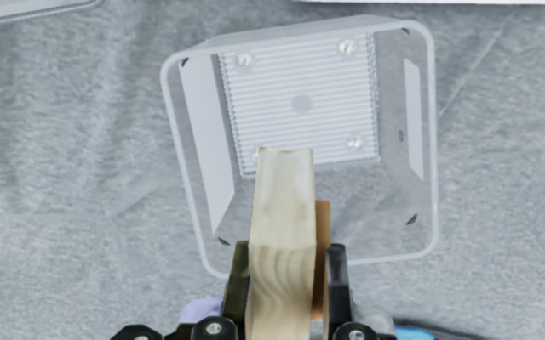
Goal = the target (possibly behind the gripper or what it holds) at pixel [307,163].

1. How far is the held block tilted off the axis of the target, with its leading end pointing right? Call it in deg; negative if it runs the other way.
2

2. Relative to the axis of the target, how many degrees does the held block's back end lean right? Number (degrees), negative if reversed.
-2

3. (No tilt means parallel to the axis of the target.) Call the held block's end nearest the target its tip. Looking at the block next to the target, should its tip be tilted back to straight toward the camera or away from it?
Its tip should be tilted back away from the camera.

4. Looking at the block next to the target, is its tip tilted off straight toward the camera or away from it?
Its tip is tilted off toward the camera.

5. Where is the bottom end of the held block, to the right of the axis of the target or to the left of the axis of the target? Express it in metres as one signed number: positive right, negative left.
-0.010

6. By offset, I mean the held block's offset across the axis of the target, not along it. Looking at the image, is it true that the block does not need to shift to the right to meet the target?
No

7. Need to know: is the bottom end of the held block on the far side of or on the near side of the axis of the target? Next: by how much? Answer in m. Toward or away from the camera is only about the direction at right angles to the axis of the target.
Far side, 0.010 m

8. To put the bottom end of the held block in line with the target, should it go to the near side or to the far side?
Near side
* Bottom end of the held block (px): [284, 200]
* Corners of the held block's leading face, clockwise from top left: [258, 145], [313, 147], [306, 247], [258, 246]
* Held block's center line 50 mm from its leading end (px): [280, 301]
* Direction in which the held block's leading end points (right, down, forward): [0.04, -0.60, 0.80]
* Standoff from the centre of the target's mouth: 0.010 m
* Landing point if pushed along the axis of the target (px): [284, 188]
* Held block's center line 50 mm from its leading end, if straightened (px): [284, 276]
